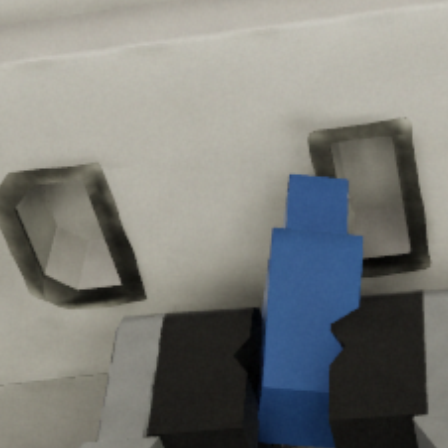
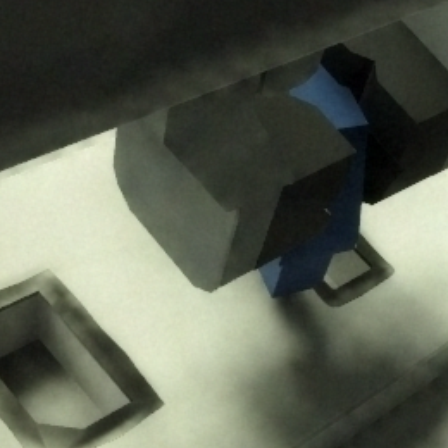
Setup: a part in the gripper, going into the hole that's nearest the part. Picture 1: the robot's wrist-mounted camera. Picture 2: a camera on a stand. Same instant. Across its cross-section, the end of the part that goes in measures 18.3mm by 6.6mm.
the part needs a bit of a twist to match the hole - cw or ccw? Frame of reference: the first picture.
ccw
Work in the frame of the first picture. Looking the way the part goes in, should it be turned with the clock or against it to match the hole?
Against it
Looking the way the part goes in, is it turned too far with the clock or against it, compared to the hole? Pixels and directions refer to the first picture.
With it
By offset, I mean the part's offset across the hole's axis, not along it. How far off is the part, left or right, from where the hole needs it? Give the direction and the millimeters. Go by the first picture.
7 mm left
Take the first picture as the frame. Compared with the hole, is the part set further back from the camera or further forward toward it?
Further back
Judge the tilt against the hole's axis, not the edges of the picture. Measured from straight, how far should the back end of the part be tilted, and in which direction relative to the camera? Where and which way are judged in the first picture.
4.5°, toward the camera
